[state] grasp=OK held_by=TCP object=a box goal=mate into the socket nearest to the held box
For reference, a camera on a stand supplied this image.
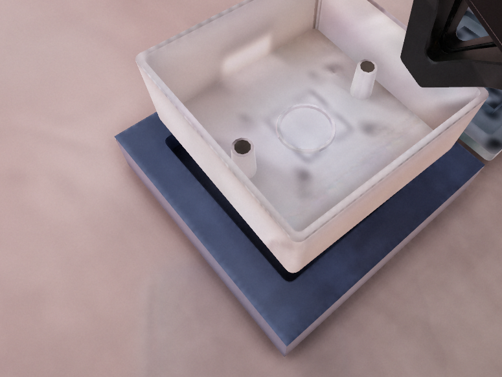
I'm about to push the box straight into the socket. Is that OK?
Not yet. Shift the box 2.1 mm to the left and 8.0 mm further from the camera. Then push it straight in.
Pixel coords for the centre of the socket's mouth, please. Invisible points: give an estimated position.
[298, 151]
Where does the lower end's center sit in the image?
[305, 131]
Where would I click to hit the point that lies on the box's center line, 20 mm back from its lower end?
[309, 99]
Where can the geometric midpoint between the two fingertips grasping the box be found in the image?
[421, 66]
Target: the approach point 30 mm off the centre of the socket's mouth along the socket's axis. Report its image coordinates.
[302, 111]
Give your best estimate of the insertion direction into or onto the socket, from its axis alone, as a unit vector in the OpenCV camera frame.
[-0.06, 0.50, 0.86]
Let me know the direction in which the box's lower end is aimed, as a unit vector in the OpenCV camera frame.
[-0.05, 0.50, 0.87]
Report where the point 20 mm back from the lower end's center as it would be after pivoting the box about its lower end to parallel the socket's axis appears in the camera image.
[309, 99]
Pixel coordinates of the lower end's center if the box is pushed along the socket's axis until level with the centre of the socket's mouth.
[300, 166]
